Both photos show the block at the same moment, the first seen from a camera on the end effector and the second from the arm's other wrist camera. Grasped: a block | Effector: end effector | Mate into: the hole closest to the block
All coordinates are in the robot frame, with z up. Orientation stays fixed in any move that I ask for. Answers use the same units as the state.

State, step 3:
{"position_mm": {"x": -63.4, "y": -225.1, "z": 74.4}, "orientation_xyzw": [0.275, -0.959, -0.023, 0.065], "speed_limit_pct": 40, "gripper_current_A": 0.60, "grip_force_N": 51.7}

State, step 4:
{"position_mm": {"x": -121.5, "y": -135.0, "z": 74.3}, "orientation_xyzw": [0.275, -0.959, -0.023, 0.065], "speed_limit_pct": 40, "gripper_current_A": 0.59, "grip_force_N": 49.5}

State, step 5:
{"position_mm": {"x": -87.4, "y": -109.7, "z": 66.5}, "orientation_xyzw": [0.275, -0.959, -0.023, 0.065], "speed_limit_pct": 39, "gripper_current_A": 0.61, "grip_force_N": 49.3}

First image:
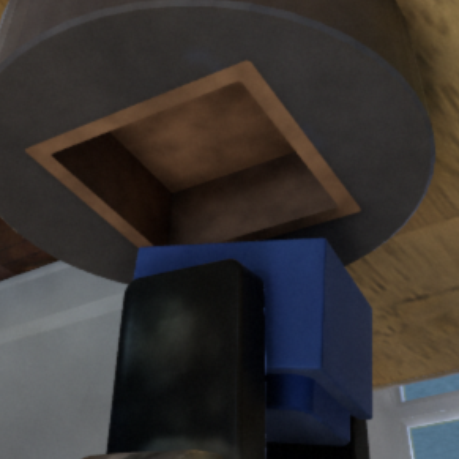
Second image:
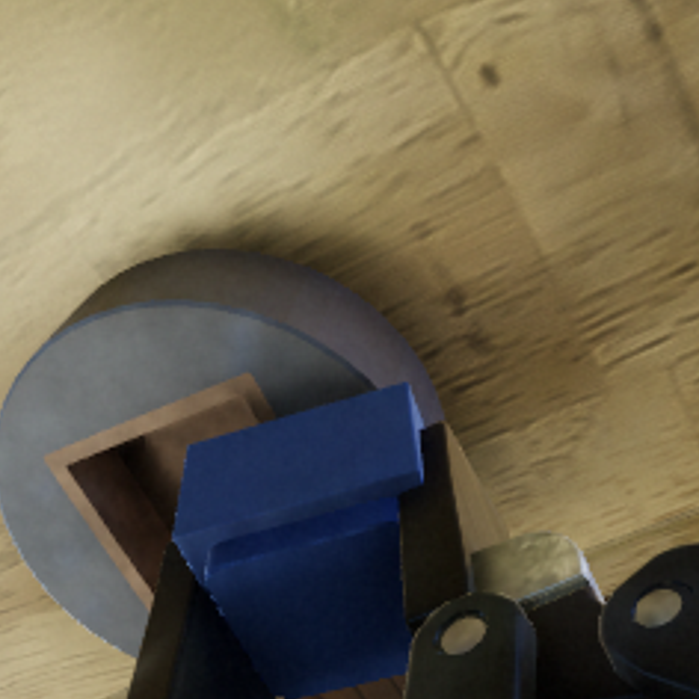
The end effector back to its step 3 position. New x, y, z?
{"x": -63.4, "y": -225.1, "z": 74.4}

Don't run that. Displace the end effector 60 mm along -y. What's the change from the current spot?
{"x": 0.0, "y": -60.0, "z": 0.0}

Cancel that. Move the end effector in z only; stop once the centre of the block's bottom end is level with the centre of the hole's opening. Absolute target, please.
{"x": -87.4, "y": -109.7, "z": 61.5}
